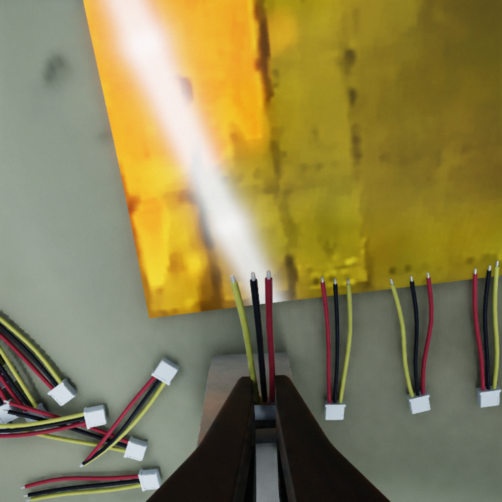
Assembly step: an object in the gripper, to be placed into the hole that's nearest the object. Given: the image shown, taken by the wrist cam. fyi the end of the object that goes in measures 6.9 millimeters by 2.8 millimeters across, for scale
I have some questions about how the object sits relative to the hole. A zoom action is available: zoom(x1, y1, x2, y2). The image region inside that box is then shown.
zoom(150, 260, 360, 470)
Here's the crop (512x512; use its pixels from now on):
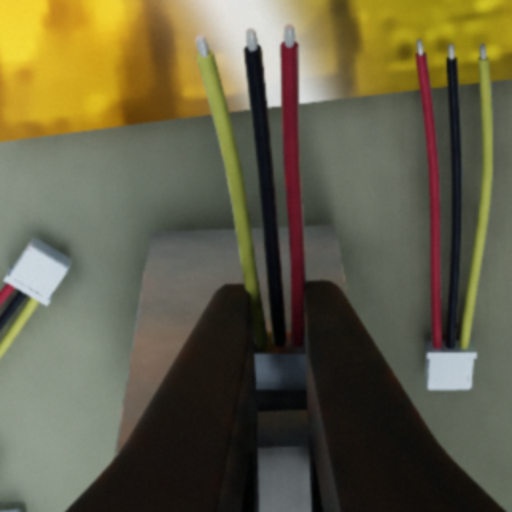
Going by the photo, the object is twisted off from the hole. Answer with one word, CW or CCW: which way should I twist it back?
CCW
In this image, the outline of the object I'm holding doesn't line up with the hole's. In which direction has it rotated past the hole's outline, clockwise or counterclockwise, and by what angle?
Clockwise, 4°.
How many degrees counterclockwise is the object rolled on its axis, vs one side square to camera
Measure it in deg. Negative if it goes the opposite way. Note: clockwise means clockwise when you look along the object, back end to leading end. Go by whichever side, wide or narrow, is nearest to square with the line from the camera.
-3
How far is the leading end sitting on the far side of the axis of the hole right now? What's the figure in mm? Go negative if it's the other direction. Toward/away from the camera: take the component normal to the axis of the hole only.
-1.9
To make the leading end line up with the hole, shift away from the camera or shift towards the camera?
Away
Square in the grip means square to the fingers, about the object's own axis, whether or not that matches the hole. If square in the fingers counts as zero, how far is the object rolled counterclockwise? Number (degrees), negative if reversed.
-2
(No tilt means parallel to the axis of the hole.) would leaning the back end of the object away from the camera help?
yes
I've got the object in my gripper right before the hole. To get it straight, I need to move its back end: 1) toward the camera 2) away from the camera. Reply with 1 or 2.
2
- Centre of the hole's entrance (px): (283, 396)
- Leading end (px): (281, 380)
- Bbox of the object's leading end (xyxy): [250, 368, 312, 393]
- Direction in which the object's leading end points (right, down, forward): [0.04, 0.80, 0.59]
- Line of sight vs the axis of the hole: 55°
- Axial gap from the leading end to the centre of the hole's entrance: 3.2 mm
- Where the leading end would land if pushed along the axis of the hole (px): (282, 408)
